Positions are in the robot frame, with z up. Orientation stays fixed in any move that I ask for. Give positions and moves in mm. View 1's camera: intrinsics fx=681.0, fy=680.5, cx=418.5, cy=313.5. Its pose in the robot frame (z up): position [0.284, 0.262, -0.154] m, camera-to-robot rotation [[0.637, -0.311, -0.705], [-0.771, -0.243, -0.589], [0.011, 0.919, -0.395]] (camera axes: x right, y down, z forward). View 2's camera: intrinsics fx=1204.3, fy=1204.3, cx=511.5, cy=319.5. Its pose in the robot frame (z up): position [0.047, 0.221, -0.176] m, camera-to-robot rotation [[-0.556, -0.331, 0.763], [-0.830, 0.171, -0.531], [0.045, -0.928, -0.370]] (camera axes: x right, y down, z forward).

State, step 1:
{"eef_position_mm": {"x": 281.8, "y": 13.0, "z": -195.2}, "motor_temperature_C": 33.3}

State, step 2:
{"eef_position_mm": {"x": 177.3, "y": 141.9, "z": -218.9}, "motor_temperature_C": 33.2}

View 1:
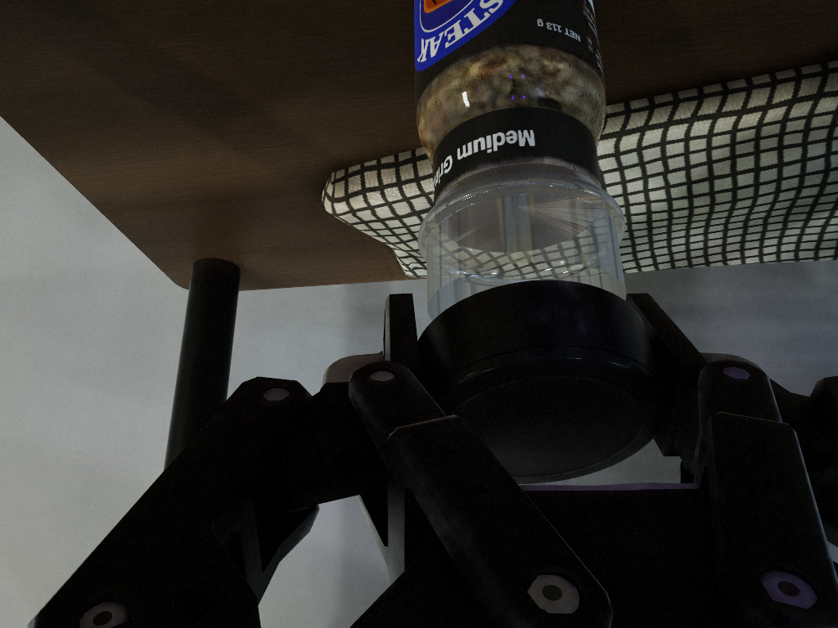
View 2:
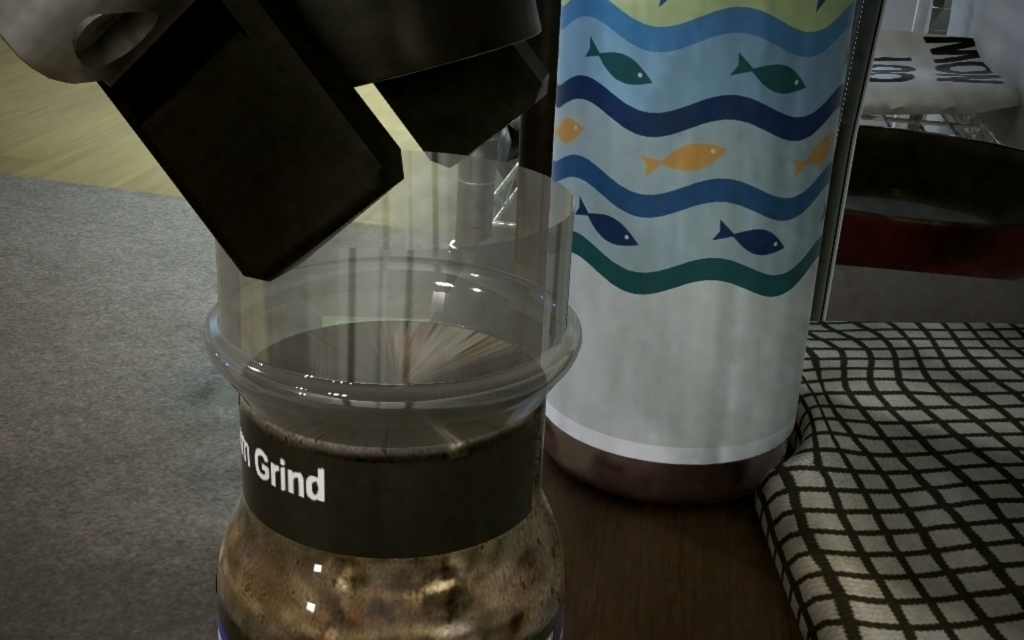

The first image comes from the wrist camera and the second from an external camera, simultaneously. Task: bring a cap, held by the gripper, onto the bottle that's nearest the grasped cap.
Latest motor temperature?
33.2 C
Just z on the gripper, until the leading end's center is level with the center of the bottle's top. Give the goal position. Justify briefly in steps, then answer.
Now at {"x": 177.3, "y": 141.9, "z": -218.9}
Move by {"x": 0.0, "y": 0.0, "z": -32.3}
x: 177.3 + 0.0 = 177.3
y: 141.9 + 0.0 = 141.9
z: -218.9 - 32.3 = -251.2
So: {"x": 177.3, "y": 141.9, "z": -251.2}
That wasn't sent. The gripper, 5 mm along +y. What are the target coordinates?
{"x": 177.3, "y": 146.9, "z": -218.9}
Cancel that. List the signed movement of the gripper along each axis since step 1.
{"x": -104.5, "y": 128.9, "z": -23.7}
